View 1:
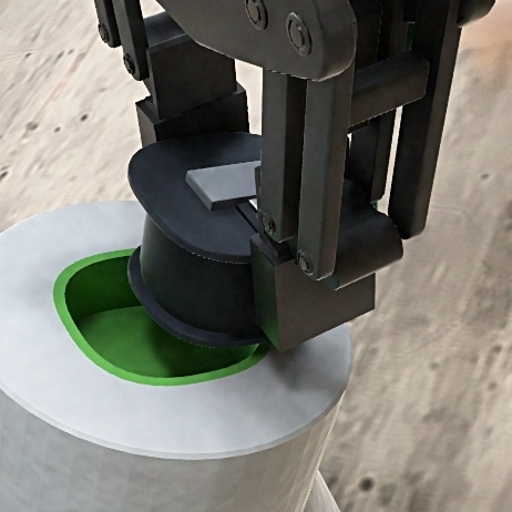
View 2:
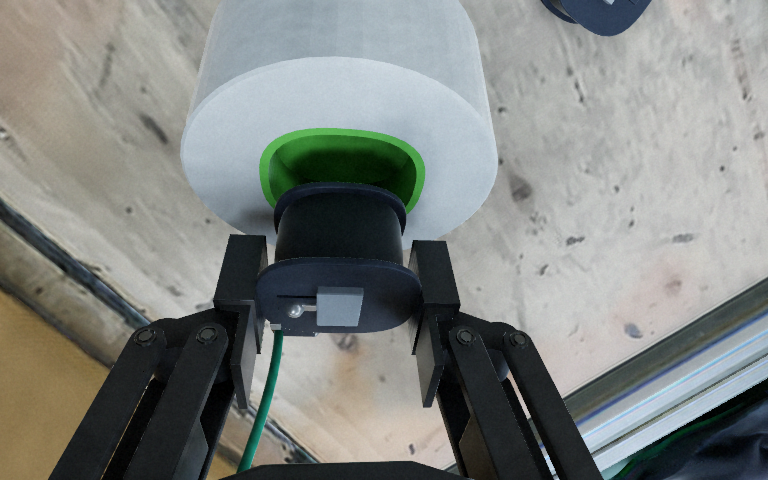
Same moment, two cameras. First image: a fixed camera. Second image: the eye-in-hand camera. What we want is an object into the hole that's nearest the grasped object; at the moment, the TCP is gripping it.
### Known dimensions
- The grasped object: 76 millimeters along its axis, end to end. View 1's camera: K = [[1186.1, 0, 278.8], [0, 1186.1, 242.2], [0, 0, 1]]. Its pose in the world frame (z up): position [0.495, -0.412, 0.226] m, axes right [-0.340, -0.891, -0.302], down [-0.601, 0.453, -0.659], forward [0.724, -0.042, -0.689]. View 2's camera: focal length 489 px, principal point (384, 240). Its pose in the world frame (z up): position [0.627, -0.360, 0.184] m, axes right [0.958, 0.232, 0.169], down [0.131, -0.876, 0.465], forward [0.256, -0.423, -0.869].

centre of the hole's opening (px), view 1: (163, 311)
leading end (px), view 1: (219, 288)
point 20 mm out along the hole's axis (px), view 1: (183, 218)
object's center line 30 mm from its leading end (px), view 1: (249, 146)
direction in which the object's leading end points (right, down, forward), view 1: [-0.19, 0.80, 0.57]
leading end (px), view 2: (340, 222)
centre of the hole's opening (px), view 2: (342, 185)
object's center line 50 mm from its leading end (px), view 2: (334, 443)
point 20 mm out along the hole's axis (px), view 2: (340, 263)
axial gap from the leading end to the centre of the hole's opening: 3.1 mm
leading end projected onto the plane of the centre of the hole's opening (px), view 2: (340, 211)
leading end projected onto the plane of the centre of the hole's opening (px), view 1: (216, 301)

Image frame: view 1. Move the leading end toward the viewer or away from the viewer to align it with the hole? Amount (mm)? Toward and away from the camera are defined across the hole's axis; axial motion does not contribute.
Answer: toward, 6.1 mm

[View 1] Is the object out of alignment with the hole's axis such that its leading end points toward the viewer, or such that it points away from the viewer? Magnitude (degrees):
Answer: away, 1 degree

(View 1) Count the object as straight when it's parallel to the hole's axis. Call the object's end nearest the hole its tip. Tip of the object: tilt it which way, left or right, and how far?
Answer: 2° to the left

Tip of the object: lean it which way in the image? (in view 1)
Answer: Left
